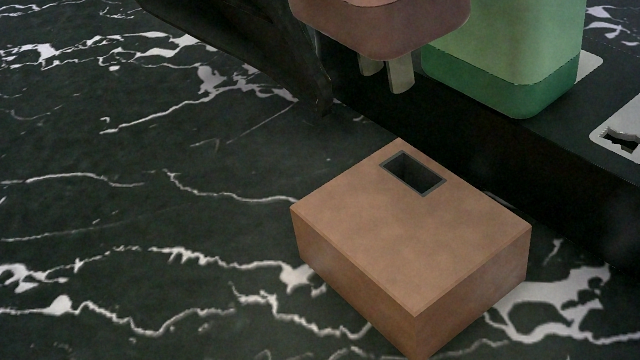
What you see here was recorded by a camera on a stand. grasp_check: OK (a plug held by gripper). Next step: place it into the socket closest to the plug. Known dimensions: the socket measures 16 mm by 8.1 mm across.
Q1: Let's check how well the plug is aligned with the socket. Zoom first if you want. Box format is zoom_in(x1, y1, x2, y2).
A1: zoom_in(230, 0, 570, 340)
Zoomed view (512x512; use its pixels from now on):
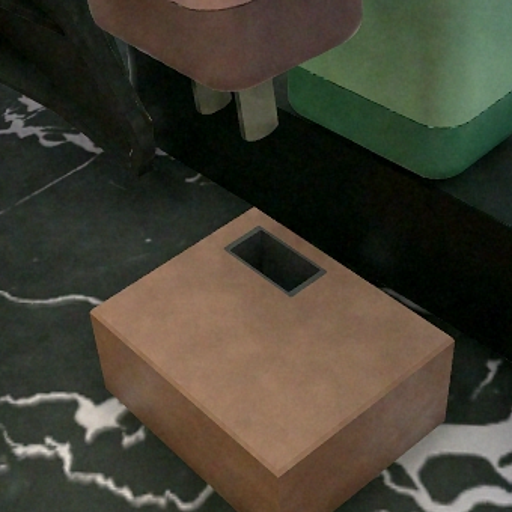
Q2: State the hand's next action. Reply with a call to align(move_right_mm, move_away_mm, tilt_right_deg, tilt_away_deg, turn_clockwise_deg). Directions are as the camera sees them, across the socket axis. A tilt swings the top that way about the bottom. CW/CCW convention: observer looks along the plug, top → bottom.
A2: align(5.0, 4.9, 5, -6, -6)
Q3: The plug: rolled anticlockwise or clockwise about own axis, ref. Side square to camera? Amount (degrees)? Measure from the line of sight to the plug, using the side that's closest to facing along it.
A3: anticlockwise, 30.6 degrees
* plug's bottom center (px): [237, 122]
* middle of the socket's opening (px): [274, 260]
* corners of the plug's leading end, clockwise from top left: [197, 116], [228, 101], [279, 129], [247, 146]
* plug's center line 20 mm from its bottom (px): [218, 7]
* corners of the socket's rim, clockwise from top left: [229, 250], [260, 229], [321, 270], [288, 292]
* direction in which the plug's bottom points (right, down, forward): [0.20, 0.78, 0.59]
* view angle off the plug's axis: 60.4 degrees
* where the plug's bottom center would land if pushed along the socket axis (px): [247, 279]
